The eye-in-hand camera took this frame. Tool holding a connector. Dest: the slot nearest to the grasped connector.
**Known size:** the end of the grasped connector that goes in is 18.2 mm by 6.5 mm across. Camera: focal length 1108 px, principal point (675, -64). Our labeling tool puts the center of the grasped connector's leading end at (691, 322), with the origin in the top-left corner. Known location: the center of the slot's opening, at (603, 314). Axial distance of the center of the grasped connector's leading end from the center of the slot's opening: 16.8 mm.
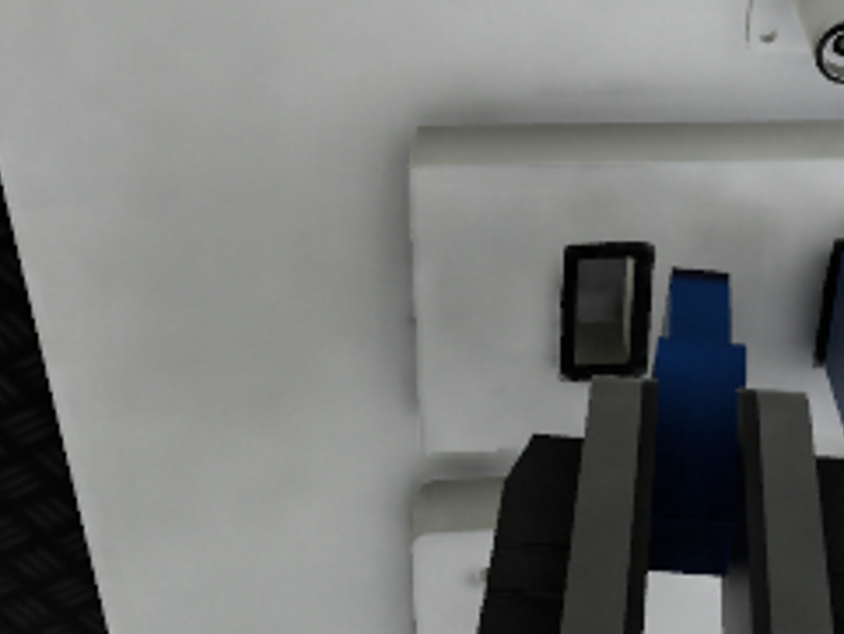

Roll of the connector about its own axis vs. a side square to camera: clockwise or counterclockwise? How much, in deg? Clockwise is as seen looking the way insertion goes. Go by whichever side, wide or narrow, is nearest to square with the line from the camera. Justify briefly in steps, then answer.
Across its leading end, its midline runs from (662, 319) to (719, 325)
Square to the camera, that would run from (662, 322) to (719, 323)
So it's rolled about 6° clockwise
So: 6° clockwise

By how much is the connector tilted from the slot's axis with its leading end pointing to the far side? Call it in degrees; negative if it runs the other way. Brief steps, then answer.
If it were straight, the connector would be seen about 45° from end-on
It's seen about 52° from end-on
Its rear end leans 52 - 45 = 7° to the far side, so its leading end points to the near side
So: -7

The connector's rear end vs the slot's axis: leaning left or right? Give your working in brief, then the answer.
Leading end at (691, 322)
20 mm back along its center line: (688, 490)
If it were straight, that would be at (717, 472)
The difference has a component of 29.8 px left
At about 10.05 px/mm, that's 29.8 / 10.05 = 3.0 mm
Its rear end leans asin(3.0 / 20) = 9° that way, so its leading end points right
So: Left

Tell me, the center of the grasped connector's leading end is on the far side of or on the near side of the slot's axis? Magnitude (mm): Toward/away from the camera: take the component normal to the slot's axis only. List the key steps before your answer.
Leading end at (691, 322), slot at (603, 314)
Gap along the axis ≈ 16.8 mm
Pushed straight in, it lands at (674, 226)
Its miss has a component of 77.8 px to the near side
Scale that way ≈ 5.86 px/mm
Offset = 77.8 / 5.86 = 13.3 mm
So: 13.3 mm to the near side

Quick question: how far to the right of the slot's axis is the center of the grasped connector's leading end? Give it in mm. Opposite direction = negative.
10.5

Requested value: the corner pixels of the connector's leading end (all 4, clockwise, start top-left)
(671, 267), (729, 272), (708, 373), (654, 368)

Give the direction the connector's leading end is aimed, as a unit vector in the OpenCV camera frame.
[0.02, -0.55, 0.84]
